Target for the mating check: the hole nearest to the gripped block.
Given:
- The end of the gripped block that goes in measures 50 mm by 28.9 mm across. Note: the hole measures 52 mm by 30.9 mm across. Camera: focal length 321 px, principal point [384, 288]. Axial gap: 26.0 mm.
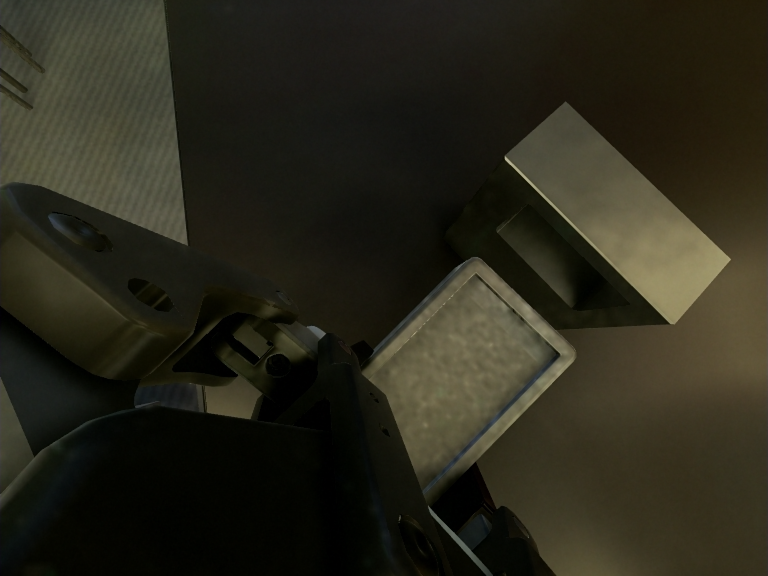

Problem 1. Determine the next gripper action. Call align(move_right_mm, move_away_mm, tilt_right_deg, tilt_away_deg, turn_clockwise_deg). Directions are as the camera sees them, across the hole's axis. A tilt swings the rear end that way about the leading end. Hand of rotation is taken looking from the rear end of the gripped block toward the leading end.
align(0.1, 2.9, 0, -8, 0)
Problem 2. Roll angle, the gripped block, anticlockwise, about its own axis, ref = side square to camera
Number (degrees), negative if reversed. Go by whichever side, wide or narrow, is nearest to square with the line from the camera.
-13
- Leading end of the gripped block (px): [513, 302]
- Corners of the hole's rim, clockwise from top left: [494, 229], [527, 201], [631, 304], [575, 312]
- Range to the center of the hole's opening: 14.9 cm
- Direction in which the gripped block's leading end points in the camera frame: [0.71, -0.71, 0.02]
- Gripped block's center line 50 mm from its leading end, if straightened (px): [421, 394]
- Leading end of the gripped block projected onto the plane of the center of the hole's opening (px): [556, 259]
